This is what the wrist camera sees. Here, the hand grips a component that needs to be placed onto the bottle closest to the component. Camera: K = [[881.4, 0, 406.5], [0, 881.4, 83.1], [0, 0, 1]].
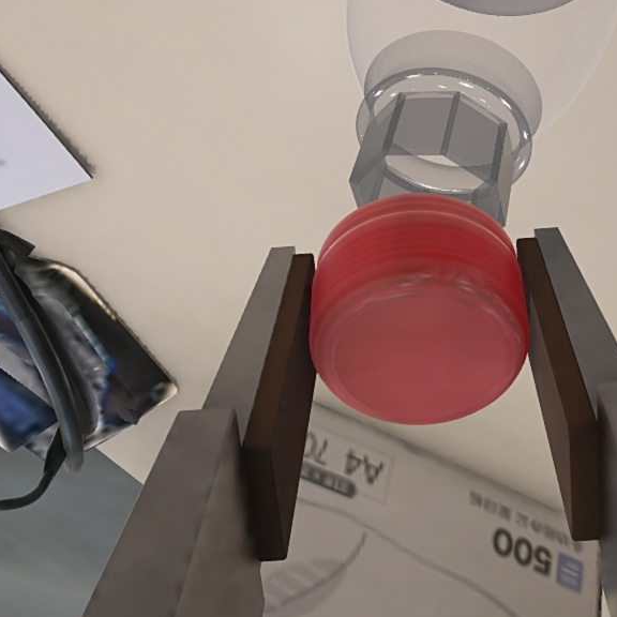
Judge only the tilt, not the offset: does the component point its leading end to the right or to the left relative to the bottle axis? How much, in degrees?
10.3° left
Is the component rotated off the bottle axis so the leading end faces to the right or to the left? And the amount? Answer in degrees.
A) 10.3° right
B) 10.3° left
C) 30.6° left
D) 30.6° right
B
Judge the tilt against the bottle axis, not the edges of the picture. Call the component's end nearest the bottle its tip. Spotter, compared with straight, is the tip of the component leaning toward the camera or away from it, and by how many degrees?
Away from the camera, 12.7°
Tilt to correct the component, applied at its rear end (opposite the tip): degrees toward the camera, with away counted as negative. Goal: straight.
-12.7°
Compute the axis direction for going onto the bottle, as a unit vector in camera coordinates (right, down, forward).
[0.20, -0.64, 0.74]
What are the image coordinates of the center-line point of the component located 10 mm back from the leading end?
(418, 317)
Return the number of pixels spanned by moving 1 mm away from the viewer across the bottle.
4.0
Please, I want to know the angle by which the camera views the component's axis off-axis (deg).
41.7
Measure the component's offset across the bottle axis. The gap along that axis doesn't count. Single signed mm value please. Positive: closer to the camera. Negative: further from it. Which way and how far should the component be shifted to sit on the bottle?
3
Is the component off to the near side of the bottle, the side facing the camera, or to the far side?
far
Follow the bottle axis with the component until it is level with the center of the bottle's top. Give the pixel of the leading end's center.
(430, 214)
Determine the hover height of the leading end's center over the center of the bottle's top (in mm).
12
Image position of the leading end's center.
(417, 272)
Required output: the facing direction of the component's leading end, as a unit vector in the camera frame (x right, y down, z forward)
[-0.01, -0.49, 0.87]
